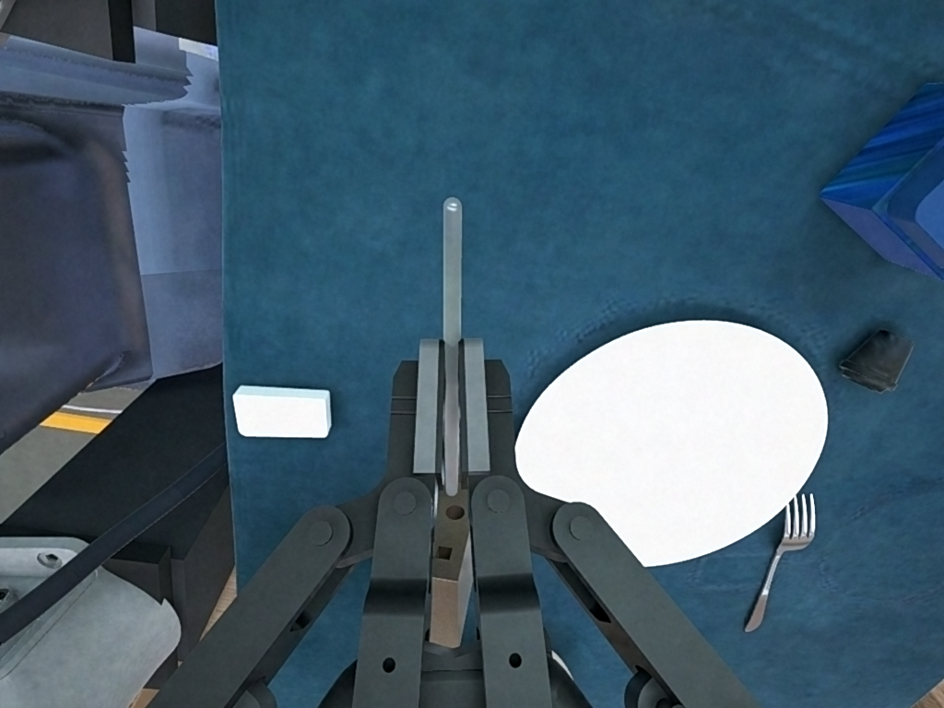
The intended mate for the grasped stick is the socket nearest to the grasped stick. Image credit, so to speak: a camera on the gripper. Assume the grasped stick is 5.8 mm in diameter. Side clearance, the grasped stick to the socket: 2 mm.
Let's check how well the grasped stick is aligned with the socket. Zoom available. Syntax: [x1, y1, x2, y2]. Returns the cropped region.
[410, 430, 530, 550]
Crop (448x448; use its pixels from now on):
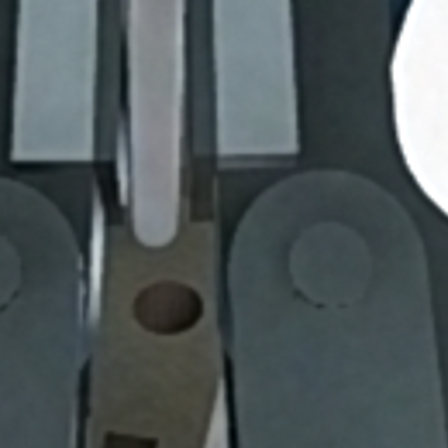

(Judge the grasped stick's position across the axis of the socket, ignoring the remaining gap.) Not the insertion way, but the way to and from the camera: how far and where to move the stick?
1.7 mm closer to the camera

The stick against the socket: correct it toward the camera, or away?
toward the camera

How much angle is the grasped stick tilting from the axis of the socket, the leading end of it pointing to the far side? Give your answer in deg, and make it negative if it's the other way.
29

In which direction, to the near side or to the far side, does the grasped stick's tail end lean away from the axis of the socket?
Near side
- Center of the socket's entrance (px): (168, 307)
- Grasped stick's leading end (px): (155, 227)
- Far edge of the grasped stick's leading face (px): (155, 206)
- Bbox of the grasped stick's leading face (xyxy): [133, 206, 177, 249]
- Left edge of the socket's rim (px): (131, 308)
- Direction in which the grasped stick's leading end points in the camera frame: [-0.04, 0.55, 0.83]
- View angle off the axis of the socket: 44 degrees
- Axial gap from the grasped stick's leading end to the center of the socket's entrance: 0.0132 m
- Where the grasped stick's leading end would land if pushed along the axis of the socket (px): (155, 298)
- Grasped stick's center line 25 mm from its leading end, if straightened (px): (153, 81)
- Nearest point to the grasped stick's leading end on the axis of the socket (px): (167, 236)
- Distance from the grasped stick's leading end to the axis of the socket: 0.0024 m
